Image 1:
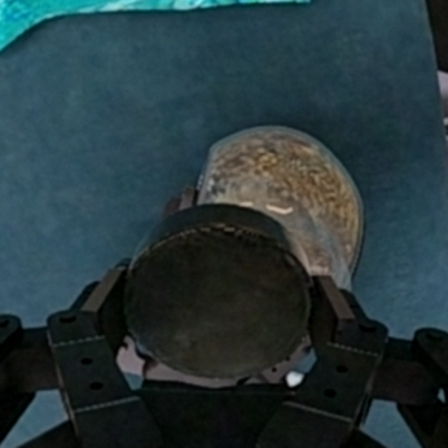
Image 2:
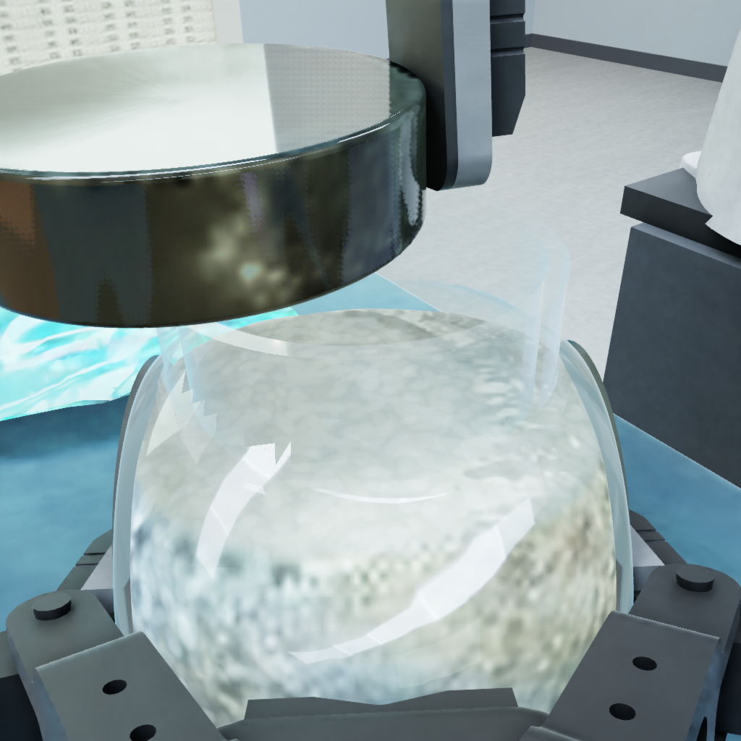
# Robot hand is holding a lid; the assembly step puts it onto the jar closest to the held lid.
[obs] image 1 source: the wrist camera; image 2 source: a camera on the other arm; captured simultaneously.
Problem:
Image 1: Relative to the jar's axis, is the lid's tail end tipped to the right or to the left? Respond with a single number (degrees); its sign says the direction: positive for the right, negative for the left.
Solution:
-1

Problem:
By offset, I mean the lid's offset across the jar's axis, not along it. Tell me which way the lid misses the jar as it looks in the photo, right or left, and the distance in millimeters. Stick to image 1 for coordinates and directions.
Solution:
Left, 20.0 millimeters

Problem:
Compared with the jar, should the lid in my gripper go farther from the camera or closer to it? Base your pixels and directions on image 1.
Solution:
It should go farther from the camera.

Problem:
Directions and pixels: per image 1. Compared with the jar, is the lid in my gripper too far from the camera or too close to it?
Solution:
It's too close to the camera.

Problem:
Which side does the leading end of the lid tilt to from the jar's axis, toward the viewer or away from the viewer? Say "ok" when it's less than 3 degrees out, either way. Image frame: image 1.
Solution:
ok

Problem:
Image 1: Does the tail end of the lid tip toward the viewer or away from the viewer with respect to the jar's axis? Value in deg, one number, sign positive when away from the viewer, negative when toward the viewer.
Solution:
0
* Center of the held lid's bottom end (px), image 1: (220, 284)
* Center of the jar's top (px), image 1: (274, 297)
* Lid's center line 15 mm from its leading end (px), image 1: (218, 309)
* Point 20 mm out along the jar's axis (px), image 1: (280, 330)
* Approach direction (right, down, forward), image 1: [-0.02, -0.46, 0.89]
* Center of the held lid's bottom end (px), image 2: (199, 215)
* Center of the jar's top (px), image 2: (358, 249)
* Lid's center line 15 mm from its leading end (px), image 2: (182, 109)
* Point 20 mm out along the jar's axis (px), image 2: (354, 107)
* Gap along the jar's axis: 4.8 mm
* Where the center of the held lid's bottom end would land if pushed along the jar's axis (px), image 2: (204, 246)
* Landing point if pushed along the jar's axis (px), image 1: (220, 277)
